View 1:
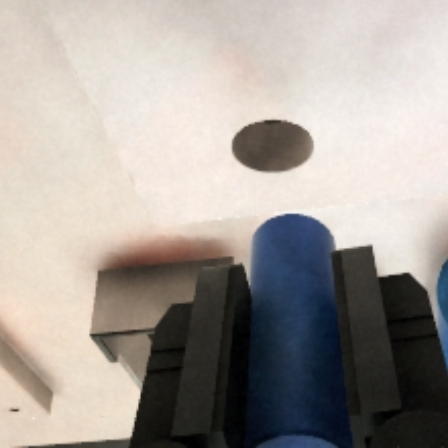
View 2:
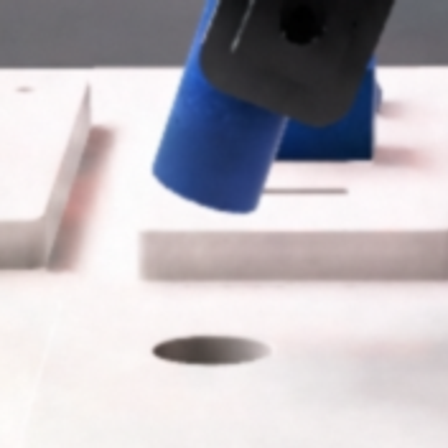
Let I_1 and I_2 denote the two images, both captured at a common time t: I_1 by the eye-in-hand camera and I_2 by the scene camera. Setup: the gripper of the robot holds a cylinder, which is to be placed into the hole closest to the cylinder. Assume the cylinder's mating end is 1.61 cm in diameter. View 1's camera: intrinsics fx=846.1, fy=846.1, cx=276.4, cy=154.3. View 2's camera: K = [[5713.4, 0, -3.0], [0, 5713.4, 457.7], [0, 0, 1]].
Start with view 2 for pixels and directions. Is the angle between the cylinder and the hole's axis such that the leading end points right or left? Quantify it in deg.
left, 19 degrees

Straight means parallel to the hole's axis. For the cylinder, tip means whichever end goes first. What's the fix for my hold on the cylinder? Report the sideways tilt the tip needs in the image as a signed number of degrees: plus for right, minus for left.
19°

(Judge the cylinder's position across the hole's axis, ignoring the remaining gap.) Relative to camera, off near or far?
Near

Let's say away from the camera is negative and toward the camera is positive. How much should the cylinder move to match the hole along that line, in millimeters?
-3.3 mm

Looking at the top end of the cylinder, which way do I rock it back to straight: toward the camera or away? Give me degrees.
Away from the camera, 3°

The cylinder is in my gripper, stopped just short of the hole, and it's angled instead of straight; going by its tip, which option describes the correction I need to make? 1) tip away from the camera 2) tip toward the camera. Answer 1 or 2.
2

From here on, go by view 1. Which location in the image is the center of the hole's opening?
(272, 147)

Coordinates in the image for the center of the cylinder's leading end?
(293, 245)

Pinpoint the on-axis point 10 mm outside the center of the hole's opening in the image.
(273, 186)

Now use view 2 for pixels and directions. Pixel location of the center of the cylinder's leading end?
(202, 193)

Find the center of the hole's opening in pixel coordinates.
(213, 349)

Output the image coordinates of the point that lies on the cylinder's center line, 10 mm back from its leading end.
(225, 127)

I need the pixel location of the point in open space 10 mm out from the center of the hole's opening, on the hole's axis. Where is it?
(212, 280)

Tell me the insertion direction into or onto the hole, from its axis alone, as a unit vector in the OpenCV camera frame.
[0.02, 0.96, 0.27]

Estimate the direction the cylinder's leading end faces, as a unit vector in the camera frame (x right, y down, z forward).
[-0.30, 0.90, 0.31]

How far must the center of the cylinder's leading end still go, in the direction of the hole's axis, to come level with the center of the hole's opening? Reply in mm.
23.4 mm

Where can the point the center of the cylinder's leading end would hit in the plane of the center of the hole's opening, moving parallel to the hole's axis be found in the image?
(204, 355)

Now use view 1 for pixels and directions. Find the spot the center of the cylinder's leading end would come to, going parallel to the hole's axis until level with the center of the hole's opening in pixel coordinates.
(289, 148)

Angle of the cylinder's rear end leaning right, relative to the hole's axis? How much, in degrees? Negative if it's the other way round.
-1

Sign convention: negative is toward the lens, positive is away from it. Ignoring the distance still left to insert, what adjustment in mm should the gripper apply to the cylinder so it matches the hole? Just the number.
-0.6

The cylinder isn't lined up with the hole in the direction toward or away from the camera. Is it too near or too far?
Too far
